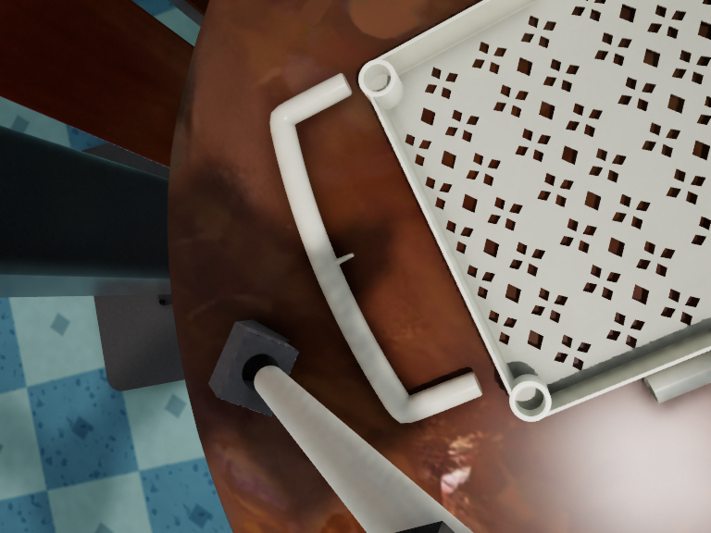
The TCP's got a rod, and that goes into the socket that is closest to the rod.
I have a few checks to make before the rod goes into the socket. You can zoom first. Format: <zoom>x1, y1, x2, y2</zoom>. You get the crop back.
<zoom>200, 340, 300, 440</zoom>
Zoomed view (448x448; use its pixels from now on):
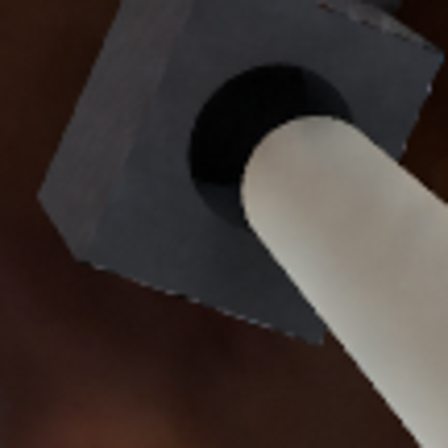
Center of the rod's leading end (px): (313, 187)
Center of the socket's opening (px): (273, 148)
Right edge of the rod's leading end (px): (383, 182)
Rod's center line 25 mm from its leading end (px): (352, 228)
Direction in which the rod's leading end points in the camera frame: [-0.28, 0.00, 0.96]
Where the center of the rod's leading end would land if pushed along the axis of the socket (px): (293, 167)
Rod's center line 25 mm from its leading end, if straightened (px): (369, 242)

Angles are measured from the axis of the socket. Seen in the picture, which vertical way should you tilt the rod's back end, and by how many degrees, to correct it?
Down, 4°

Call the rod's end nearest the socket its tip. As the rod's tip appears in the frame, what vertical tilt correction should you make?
Tip tilted up

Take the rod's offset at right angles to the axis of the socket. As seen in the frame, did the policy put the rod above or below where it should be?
Below

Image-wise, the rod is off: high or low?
Low

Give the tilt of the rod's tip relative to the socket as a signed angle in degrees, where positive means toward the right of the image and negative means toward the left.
+4°

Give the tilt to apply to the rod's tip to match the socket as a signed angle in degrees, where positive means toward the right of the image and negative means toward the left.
-4°
